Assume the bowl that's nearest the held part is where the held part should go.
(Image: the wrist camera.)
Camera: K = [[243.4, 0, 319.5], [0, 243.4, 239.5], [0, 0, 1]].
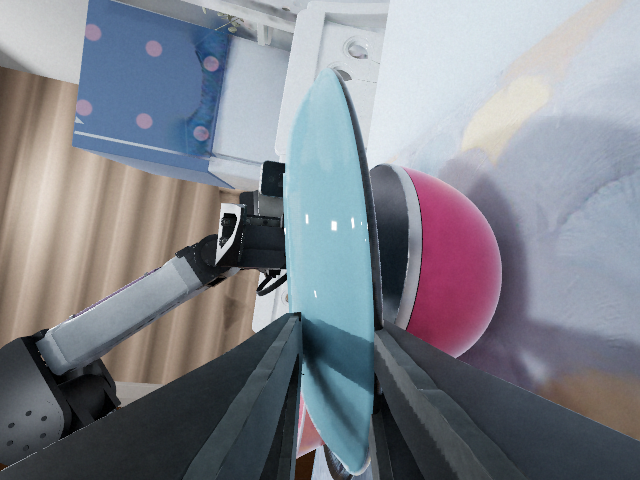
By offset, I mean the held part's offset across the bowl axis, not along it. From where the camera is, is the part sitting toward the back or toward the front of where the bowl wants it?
front
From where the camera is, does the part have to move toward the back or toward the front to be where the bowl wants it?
back
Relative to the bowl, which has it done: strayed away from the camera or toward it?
toward
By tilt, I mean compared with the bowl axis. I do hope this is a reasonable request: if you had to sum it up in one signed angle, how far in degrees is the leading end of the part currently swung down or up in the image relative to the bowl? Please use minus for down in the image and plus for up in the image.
+12°
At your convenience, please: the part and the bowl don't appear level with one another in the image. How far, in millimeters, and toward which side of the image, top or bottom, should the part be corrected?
Toward the top, 1.0 mm
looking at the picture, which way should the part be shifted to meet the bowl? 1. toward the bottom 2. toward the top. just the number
2
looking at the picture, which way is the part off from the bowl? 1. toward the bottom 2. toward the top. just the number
1
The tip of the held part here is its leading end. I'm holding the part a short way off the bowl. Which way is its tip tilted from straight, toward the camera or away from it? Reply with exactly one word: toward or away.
toward
